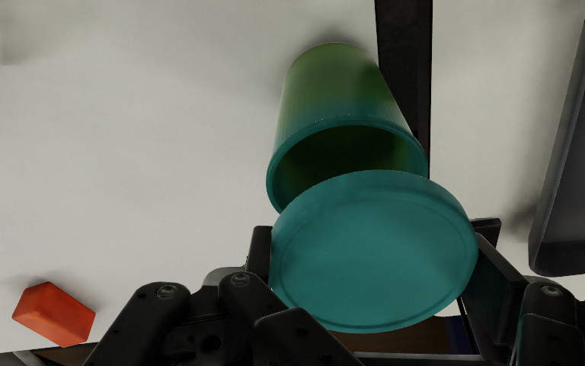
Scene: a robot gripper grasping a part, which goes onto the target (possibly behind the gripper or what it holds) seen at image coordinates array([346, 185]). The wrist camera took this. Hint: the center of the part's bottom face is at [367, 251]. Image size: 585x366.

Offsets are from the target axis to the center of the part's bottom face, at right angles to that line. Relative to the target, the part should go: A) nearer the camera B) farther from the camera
A

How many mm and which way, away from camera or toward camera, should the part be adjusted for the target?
2.6 mm toward the camera.

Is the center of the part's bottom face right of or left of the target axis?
right

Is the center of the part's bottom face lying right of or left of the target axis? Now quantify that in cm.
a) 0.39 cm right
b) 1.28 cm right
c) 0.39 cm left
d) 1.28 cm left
a

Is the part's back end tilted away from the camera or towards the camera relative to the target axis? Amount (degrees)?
towards, 8°

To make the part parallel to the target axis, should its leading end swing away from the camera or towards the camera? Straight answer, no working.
towards

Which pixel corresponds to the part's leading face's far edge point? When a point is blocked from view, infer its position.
[377, 312]

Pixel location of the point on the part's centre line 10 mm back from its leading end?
[371, 272]

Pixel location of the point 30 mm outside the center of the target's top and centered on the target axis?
[355, 243]

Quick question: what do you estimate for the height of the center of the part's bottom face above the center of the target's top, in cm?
3.22 cm

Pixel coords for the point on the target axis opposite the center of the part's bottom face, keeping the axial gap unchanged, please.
[356, 248]

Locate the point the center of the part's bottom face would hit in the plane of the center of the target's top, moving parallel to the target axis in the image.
[356, 188]
